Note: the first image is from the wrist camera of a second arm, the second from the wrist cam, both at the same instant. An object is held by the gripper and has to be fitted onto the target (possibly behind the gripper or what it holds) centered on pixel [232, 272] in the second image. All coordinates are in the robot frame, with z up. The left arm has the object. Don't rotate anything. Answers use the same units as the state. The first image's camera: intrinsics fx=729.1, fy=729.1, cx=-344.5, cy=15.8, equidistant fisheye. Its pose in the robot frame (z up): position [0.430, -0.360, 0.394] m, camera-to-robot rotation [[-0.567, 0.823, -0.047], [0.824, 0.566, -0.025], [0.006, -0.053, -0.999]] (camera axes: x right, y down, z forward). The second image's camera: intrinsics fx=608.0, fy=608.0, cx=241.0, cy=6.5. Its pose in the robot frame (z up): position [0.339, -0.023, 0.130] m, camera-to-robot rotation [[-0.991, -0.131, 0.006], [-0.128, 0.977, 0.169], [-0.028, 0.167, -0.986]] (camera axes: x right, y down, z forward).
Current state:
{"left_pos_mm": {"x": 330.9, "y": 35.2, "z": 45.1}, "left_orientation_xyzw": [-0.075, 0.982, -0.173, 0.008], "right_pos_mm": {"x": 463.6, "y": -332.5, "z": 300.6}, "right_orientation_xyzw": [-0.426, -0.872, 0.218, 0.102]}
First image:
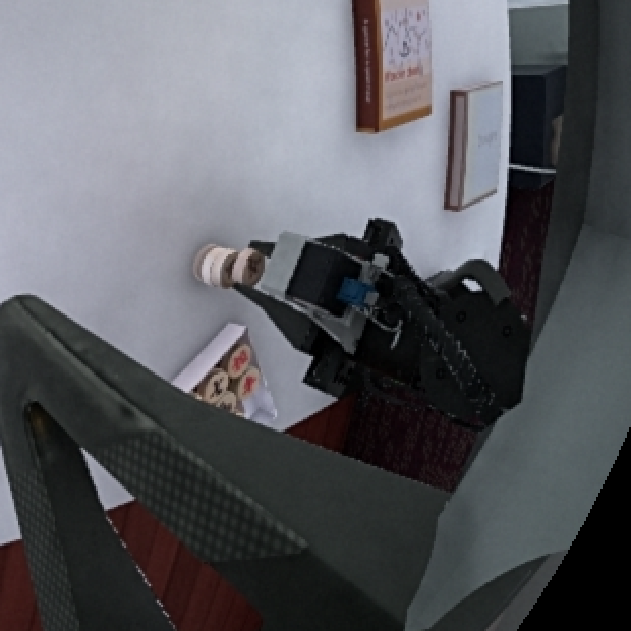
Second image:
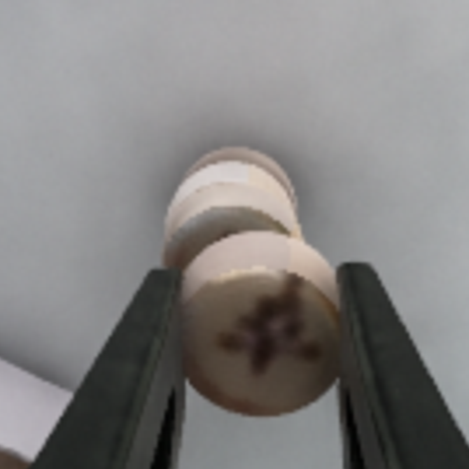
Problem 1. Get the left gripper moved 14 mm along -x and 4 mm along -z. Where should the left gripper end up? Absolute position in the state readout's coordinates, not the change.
{"x": 316.9, "y": 35.2, "z": 41.1}
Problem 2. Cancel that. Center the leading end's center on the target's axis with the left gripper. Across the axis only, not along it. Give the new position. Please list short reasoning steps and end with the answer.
Now at {"x": 330.9, "y": 35.2, "z": 45.1}
Move by {"x": 4.6, "y": 3.5, "z": 0.0}
x: 330.9 + 4.6 = 335.5
y: 35.2 + 3.5 = 38.7
z: 45.1 + 0.0 = 45.1
=> {"x": 335.5, "y": 38.7, "z": 45.1}
